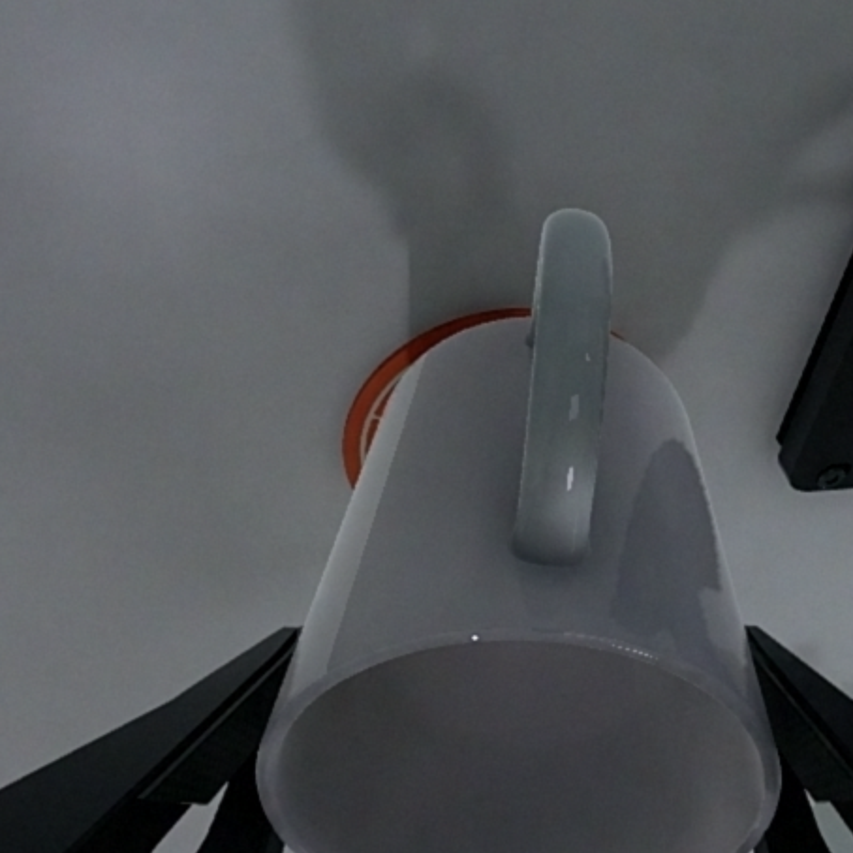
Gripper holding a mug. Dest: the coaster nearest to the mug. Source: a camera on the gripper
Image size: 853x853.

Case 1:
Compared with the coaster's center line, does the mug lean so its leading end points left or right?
Right
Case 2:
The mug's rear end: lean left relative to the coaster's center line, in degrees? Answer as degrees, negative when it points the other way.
11
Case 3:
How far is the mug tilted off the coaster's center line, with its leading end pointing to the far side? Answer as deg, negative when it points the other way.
11
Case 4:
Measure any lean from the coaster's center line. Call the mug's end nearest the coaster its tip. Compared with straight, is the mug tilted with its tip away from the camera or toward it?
It's tilted with its tip away from the camera.
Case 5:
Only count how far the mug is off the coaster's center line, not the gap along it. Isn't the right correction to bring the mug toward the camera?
No
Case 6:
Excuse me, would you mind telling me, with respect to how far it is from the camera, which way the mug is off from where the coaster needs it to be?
Too near the camera
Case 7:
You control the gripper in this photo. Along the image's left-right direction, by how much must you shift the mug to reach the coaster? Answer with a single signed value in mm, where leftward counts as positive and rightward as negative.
+7.1 mm
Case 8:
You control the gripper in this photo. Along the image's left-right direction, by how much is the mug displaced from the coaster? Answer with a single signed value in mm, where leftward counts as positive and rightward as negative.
-7.1 mm
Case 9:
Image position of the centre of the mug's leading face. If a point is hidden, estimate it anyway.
(536, 455)
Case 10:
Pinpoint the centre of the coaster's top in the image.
(508, 448)
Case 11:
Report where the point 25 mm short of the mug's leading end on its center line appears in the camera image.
(533, 517)
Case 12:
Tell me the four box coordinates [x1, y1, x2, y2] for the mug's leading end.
[383, 314, 689, 567]
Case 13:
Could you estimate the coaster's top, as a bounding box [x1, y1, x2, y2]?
[342, 312, 662, 552]
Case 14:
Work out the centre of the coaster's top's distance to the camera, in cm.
24.9 cm
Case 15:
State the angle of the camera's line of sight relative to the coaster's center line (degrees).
44°
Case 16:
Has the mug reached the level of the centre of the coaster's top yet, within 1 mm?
No
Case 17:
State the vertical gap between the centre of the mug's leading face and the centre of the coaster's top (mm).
34.8 mm
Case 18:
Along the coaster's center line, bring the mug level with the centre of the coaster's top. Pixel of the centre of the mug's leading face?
(513, 371)
